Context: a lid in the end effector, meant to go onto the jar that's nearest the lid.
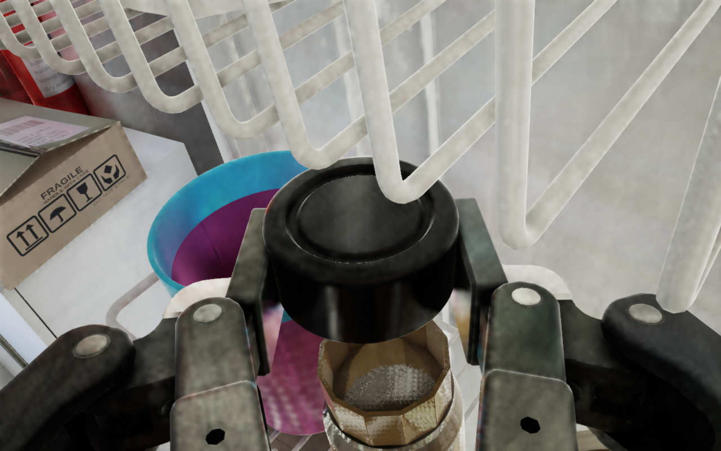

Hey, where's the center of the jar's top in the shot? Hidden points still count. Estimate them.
[382, 355]
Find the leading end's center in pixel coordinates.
[365, 271]
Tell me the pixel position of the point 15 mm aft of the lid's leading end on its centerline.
[361, 225]
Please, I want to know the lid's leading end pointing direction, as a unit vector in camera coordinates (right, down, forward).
[0.07, 0.74, 0.67]
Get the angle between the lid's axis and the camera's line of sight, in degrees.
44°
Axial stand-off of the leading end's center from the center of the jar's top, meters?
0.0323 m
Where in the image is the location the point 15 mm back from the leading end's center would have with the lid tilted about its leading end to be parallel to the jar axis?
[356, 225]
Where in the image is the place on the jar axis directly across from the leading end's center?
[367, 276]
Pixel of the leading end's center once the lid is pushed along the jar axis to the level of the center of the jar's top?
[379, 350]
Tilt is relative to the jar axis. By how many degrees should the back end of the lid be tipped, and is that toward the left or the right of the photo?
4°, toward the left.
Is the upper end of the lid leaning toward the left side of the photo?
No
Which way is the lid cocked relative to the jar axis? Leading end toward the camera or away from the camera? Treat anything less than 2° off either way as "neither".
neither
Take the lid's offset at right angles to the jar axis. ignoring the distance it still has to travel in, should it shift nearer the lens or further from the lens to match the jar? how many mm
nearer the lens, 1.8 mm
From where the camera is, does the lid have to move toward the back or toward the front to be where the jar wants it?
front
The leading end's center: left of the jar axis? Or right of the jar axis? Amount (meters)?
Left, 0.0003 m
